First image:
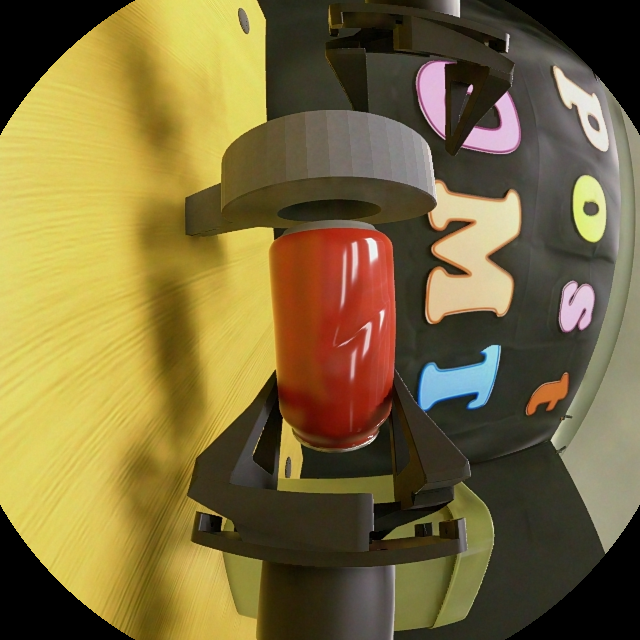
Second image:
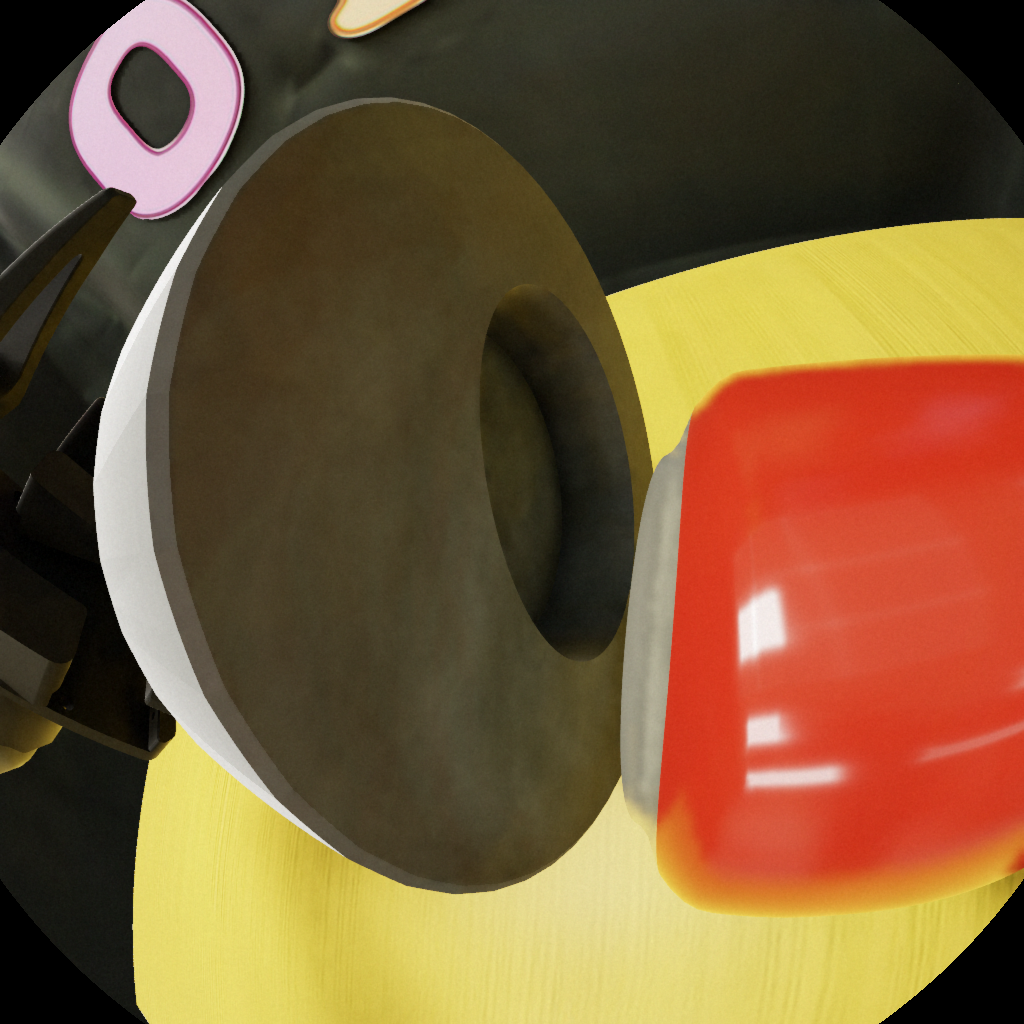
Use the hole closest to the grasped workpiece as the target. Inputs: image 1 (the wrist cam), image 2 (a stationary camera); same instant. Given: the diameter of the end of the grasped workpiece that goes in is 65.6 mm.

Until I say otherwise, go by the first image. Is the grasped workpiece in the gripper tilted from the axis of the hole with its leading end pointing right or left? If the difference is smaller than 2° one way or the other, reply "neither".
neither
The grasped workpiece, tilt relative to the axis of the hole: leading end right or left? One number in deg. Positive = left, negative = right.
-0.4
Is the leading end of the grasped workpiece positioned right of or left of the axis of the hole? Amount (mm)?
0.5 mm left
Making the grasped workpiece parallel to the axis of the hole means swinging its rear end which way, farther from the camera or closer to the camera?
Farther
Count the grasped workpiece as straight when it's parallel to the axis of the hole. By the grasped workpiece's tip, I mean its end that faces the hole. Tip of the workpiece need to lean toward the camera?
Yes
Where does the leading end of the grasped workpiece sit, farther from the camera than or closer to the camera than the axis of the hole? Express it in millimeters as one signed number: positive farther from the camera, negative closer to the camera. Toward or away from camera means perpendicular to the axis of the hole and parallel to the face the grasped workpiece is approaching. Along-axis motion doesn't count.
-32.8
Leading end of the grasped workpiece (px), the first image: (329, 229)
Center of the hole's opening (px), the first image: (329, 212)
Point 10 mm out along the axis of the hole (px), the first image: (330, 226)
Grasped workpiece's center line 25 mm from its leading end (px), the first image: (331, 276)
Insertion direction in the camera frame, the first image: [-0.05, -0.98, -0.21]
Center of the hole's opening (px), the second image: (585, 467)
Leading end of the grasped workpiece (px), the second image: (673, 640)
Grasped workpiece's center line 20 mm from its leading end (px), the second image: (822, 641)
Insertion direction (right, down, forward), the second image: [-0.86, 0.11, 0.49]
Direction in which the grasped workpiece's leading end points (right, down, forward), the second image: [-0.85, 0.05, 0.53]
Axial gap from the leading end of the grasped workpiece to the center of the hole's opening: 16.7 mm
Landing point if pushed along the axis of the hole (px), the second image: (559, 640)
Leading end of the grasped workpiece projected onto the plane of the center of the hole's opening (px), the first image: (327, 200)
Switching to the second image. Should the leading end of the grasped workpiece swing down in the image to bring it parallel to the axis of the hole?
Yes
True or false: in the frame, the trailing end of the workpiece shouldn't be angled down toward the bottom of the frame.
True
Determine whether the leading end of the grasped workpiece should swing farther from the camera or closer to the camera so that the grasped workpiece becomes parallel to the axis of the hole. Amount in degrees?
1.9° closer
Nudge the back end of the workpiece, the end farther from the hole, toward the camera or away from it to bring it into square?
Away from it
